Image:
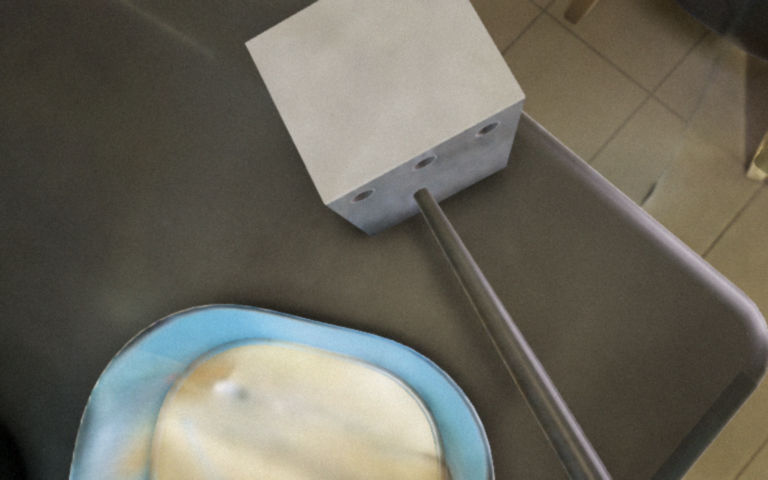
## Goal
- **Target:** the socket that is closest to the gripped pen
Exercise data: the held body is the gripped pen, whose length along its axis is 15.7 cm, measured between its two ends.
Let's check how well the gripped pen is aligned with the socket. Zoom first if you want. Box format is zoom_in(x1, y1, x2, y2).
zoom_in(340, 100, 520, 280)
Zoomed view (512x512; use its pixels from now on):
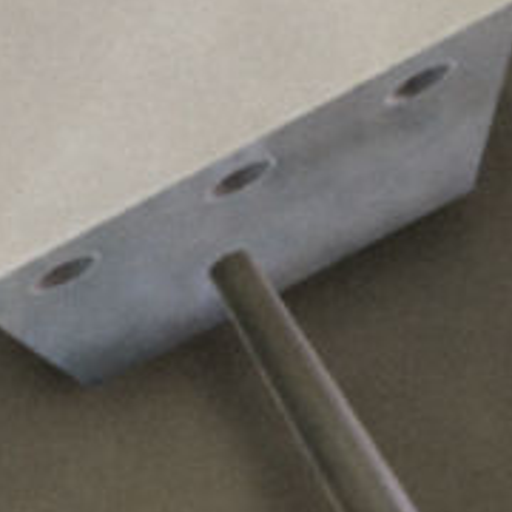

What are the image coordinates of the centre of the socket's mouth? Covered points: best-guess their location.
[240, 179]

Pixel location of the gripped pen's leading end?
[223, 255]

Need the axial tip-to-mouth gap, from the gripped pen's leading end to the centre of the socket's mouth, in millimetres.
6 mm

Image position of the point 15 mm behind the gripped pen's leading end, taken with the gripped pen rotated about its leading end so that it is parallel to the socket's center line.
[311, 420]

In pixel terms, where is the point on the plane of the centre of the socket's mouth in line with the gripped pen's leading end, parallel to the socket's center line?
[191, 195]

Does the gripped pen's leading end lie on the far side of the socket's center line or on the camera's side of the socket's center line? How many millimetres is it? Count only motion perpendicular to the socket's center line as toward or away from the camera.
Camera's side, 3 mm

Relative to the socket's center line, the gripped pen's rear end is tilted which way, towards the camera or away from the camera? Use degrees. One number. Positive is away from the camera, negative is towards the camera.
-10

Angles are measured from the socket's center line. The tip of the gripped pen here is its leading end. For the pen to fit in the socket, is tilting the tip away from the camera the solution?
No
